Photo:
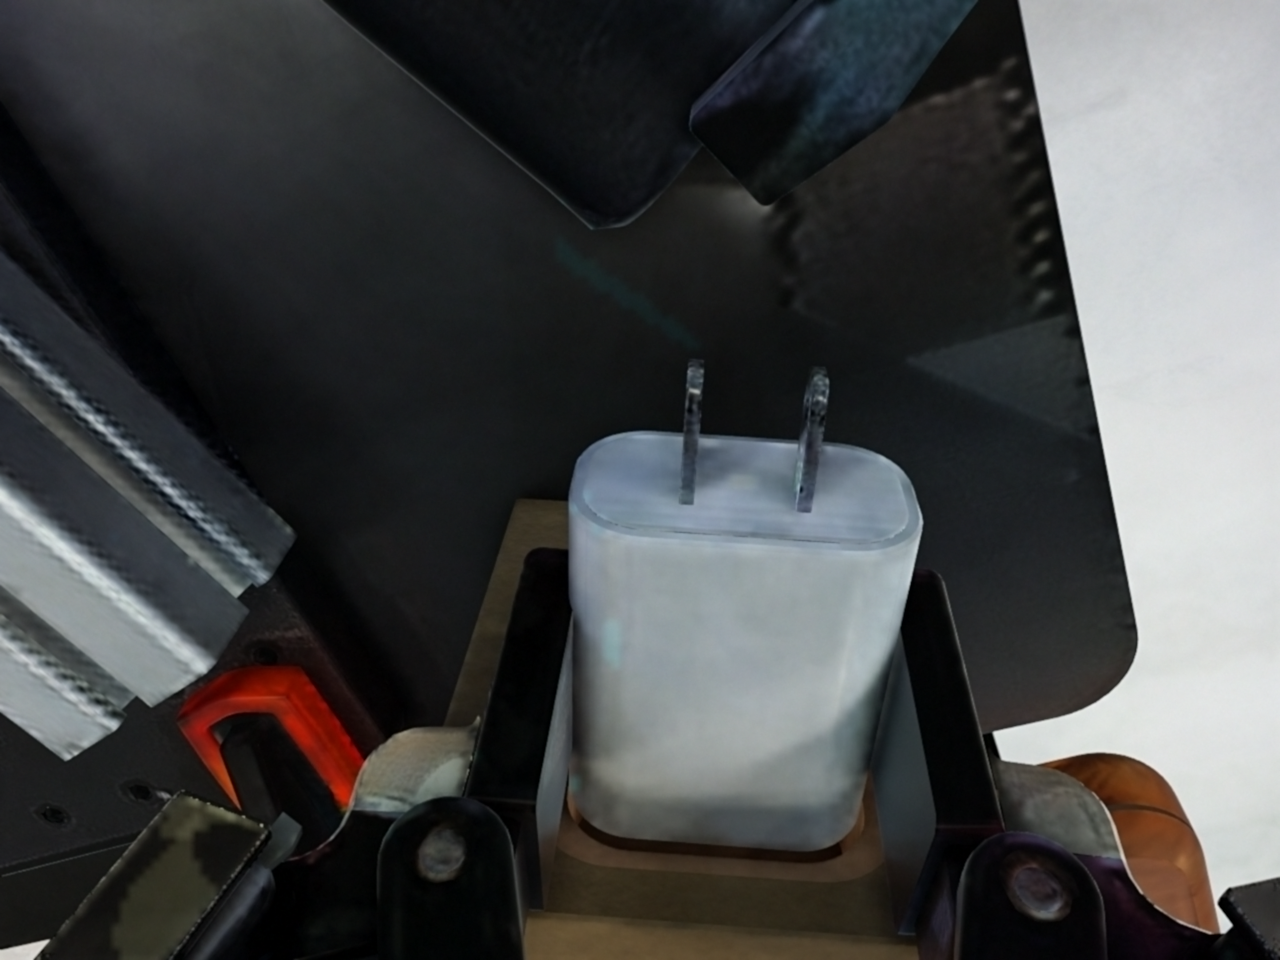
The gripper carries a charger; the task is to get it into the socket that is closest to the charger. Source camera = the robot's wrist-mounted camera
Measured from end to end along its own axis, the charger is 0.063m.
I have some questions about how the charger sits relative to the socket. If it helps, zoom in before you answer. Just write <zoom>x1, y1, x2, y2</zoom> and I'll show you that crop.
<zoom>410, 190, 1110, 890</zoom>
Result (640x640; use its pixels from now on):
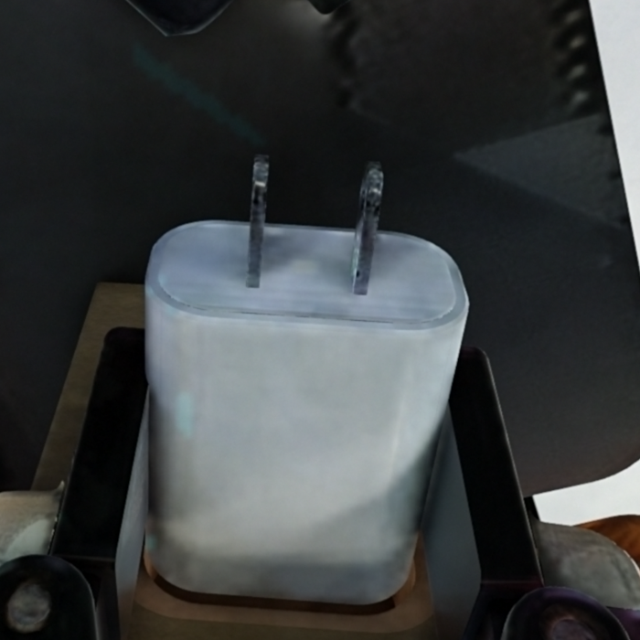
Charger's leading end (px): [277, 536]
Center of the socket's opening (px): [278, 542]
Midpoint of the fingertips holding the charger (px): [288, 373]
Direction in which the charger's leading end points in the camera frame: [-0.04, 0.85, 0.53]
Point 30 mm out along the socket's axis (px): [293, 384]
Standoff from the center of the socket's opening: 1.1 mm
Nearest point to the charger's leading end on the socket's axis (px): [279, 537]
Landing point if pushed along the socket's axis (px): [276, 541]

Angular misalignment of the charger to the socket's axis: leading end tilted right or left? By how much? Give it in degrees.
0.7° left

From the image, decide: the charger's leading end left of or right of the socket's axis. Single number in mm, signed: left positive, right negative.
0.3

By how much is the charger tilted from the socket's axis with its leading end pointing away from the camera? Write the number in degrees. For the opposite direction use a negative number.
1.0

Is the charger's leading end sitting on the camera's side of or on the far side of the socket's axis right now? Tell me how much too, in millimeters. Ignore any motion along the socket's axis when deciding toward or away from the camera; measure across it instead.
0.1 mm to the far side

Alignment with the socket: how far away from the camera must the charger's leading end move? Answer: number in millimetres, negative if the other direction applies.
-0.1
